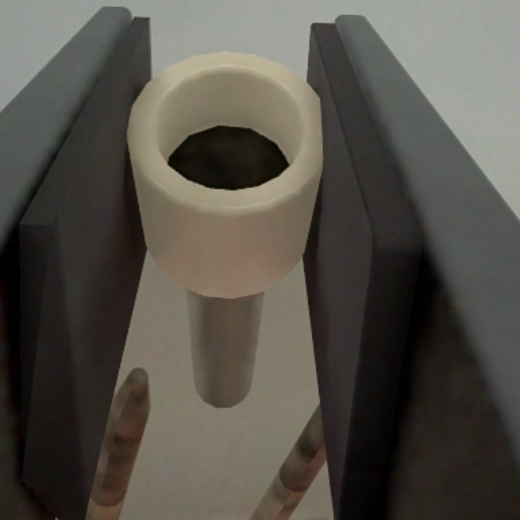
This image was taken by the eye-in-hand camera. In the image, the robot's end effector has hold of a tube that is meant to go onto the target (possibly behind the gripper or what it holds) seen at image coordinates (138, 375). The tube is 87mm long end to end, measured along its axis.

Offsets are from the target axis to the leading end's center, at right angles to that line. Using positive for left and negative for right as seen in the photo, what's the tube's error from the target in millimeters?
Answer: -17 mm

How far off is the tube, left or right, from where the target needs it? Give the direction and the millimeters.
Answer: 17 mm right

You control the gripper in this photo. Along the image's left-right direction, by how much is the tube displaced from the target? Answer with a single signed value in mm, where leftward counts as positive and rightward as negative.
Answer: -17 mm

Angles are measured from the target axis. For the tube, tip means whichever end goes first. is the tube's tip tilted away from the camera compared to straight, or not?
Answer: yes

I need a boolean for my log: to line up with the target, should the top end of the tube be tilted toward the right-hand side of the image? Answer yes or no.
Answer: yes

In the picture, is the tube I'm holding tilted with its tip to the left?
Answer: No

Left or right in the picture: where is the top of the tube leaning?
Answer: Left
